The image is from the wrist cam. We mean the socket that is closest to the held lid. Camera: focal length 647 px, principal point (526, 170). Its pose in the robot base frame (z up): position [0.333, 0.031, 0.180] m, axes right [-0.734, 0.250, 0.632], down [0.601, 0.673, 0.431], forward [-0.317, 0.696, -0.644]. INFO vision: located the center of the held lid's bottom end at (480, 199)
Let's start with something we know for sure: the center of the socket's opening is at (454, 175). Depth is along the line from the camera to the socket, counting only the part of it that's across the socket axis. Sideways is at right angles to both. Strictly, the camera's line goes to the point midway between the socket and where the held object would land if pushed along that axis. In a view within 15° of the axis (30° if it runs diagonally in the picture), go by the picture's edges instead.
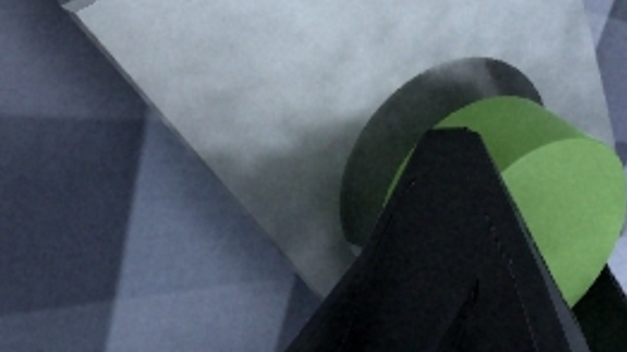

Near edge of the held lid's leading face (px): (412, 146)
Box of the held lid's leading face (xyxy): [379, 95, 563, 293]
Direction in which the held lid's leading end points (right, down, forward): [-0.62, -0.44, 0.65]
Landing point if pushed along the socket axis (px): (470, 191)
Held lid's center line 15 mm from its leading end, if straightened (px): (522, 232)
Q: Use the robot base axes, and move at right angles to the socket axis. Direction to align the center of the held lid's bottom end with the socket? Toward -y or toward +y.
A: -y
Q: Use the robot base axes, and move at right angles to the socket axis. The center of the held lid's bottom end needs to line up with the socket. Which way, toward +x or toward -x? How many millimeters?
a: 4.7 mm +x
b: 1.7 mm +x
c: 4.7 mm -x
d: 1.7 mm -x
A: b
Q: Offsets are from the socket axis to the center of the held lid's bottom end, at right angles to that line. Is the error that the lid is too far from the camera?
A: Yes
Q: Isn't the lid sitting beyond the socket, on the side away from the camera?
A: Yes
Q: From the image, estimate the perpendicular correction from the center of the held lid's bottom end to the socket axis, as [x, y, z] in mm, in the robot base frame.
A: [1.7, -7.2, 0.0]
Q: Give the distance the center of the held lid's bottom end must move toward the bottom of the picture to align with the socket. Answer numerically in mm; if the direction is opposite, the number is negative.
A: -0.7
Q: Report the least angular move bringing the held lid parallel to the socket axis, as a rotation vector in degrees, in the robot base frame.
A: [0, -1, 0]
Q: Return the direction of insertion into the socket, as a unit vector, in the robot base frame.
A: [0.00, 0.00, -1.00]
